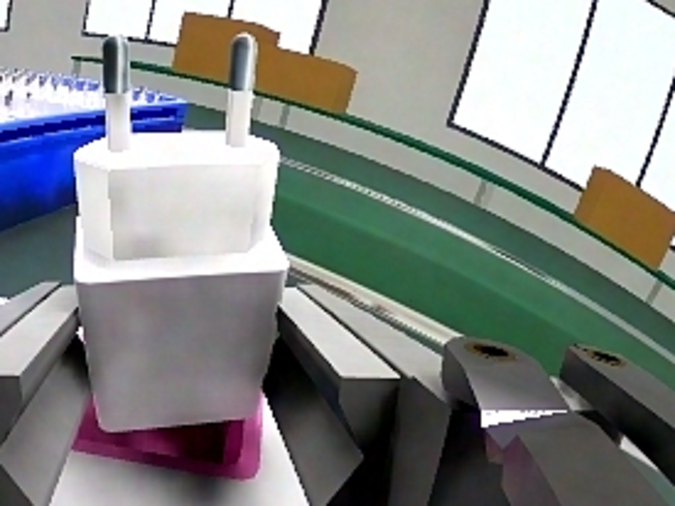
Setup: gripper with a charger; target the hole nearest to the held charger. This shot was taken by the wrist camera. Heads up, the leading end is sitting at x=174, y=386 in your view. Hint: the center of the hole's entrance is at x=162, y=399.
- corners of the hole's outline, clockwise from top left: x=94, y=339, x=249, y=366, x=239, y=467, x=65, y=436
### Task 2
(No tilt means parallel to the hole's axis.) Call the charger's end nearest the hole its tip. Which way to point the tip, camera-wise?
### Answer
Away from the camera.
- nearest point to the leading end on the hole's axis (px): x=164, y=386
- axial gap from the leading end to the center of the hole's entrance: 6.2 mm
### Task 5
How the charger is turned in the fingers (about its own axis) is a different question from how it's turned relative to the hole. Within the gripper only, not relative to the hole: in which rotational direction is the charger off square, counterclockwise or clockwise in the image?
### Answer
Counterclockwise
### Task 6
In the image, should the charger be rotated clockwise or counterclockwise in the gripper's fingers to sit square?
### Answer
clockwise
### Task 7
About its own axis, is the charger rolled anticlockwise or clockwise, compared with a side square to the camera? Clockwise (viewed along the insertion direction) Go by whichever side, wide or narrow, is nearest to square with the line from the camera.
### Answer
anticlockwise
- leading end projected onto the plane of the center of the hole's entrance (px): x=172, y=399
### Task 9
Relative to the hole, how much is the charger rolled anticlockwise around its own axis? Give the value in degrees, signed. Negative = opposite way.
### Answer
+16
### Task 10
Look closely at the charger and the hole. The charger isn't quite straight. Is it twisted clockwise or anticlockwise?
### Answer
anticlockwise
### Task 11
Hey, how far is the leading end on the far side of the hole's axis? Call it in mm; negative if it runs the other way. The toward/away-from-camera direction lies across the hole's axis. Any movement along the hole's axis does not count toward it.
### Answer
+0.5
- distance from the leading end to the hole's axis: 2.6 mm
